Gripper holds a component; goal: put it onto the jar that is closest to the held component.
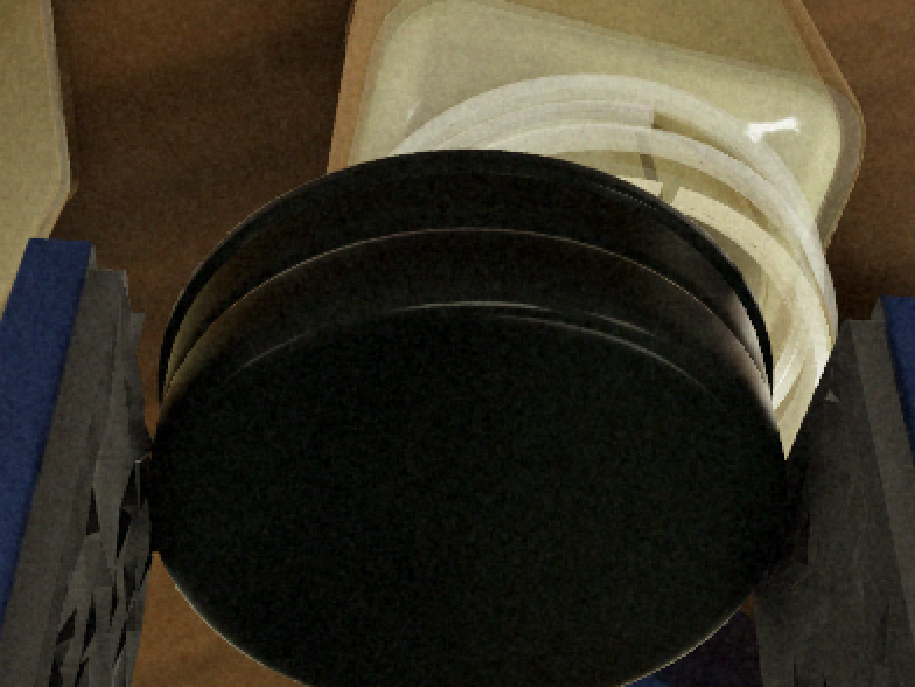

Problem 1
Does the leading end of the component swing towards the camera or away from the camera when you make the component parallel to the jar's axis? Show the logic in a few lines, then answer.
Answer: If it were straight, the component would be seen about 34° from end-on
It's seen about 44° from end-on
Its rear end leans 44 - 34 = 10° away from the camera, so its leading end points towards the camera
Answer: away

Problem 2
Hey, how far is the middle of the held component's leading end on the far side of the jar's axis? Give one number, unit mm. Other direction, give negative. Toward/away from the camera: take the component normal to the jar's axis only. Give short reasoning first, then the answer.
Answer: Leading end at (463, 398), jar at (585, 399)
Gap along the axis ≈ 4.3 mm
Pushed straight on, it lands at (463, 365)
Its miss has a component of 42.9 px towards the camera
Scale that way ≈ 11.78 px/mm
Offset = 42.9 / 11.78 = 3.6 mm
Answer: -3.6

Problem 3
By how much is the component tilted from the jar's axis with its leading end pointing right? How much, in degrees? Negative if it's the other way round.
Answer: 0

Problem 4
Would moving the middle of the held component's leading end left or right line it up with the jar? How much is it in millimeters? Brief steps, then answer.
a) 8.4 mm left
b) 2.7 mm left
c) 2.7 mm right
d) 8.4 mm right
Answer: Leading end at (463, 398), jar at (585, 399)
Gap along the axis ≈ 4.3 mm
Pushed straight on, it lands at (463, 365)
Its miss has a component of 119.0 px left
Scale that way ≈ 14.09 px/mm
Offset = 119.0 / 14.09 = 8.4 mm
Answer: d
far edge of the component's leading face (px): (485, 590)
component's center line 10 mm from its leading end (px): (465, 507)
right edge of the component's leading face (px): (770, 378)
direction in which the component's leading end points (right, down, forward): [0.01, -0.70, 0.71]
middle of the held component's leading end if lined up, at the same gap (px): (589, 433)
